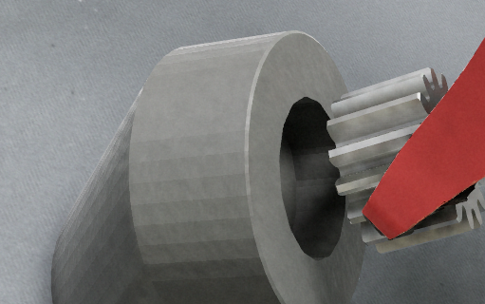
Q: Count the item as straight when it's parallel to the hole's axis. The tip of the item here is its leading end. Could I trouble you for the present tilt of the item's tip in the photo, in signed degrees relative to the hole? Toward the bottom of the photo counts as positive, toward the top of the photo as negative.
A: +10.0°
